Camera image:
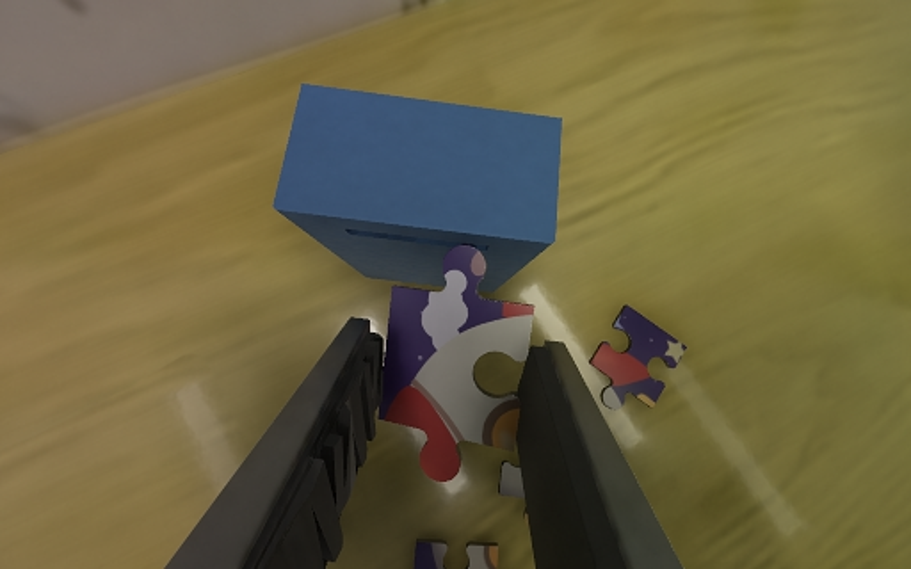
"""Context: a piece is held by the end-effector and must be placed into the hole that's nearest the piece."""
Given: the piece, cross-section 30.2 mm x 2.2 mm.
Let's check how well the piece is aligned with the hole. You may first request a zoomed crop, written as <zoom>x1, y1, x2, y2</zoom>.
<zoom>280, 69, 780, 569</zoom>
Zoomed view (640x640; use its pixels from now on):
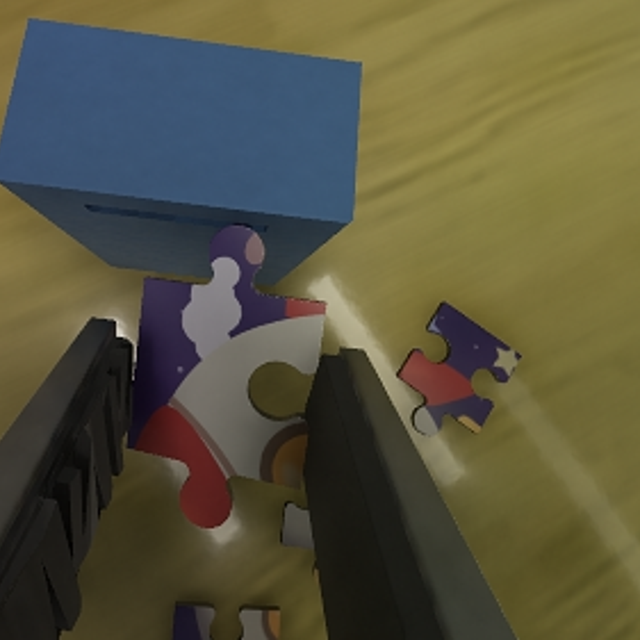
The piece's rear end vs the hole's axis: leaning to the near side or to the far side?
far side
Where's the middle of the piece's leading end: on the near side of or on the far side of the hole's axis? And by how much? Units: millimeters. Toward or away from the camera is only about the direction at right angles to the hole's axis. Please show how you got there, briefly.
Leading end at [240, 225], hole at [177, 218]
Gap along the axis ≈ 1.3 mm
Pushed straight in, it lands at [241, 217]
Its miss has a component of 10.0 px to the near side
Scale that way ≈ 1.88 px/mm
Offset = 10.0 / 1.88 = 5.3 mm
=> near side, 5.3 mm
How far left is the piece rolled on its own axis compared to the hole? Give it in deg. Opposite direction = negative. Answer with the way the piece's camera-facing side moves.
+13
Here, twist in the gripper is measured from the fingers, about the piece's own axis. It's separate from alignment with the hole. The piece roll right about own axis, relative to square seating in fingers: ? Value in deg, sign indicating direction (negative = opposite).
-12
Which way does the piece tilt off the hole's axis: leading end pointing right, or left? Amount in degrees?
0 deg
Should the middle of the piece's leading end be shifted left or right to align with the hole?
left
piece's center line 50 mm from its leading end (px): [204, 516]
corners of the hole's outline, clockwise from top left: [82, 203], [268, 226], [265, 232], [89, 211]
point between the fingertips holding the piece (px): [221, 385]
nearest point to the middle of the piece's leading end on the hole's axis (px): [176, 226]
